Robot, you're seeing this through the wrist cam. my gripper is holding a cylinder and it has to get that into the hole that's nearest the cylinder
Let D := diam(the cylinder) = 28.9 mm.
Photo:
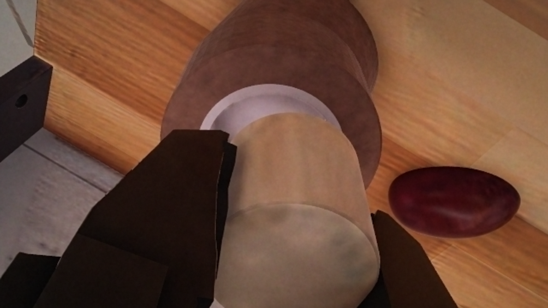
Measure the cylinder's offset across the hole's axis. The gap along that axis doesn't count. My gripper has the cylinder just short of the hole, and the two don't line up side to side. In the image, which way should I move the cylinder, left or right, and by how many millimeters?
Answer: Left, 4.7 mm

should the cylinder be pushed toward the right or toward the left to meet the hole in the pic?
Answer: toward the left

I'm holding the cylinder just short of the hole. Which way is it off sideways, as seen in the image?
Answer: Right.

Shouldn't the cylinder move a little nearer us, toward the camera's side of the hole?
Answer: No
